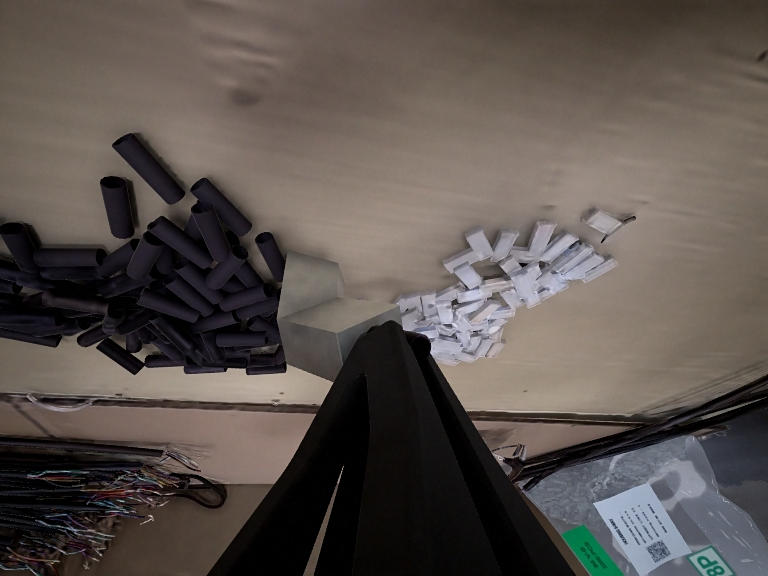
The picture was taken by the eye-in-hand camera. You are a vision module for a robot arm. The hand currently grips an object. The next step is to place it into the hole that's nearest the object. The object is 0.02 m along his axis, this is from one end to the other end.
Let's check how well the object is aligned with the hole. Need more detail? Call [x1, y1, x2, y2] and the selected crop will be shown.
[320, 300, 460, 440]
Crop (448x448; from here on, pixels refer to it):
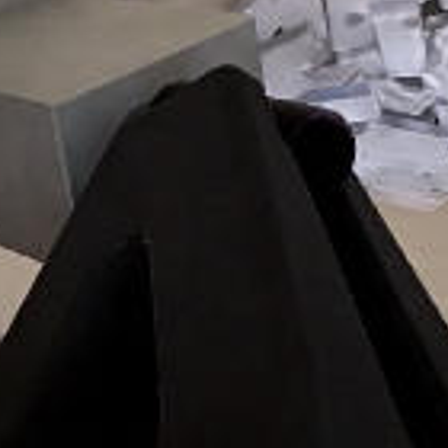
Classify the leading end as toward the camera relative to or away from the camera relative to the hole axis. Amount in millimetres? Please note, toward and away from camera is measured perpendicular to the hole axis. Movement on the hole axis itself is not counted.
0.0 mm
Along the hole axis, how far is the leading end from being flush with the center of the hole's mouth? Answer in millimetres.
2.7 mm
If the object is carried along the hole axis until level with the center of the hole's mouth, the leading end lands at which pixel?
(157, 112)
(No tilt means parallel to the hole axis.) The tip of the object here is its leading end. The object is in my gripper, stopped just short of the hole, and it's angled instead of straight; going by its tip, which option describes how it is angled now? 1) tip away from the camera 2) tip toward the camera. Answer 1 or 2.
1
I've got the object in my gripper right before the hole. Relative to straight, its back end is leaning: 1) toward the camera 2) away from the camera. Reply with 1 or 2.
1
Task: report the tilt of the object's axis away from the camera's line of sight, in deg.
32 deg
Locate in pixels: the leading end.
(179, 117)
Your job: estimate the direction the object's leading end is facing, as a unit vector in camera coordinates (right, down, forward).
[-0.53, -0.01, 0.85]
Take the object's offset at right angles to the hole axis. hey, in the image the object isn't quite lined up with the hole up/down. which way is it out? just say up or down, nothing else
up
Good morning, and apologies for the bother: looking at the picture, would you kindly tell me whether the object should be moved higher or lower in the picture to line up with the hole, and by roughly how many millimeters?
Lower, by 3.3 mm
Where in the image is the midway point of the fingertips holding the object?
(217, 125)
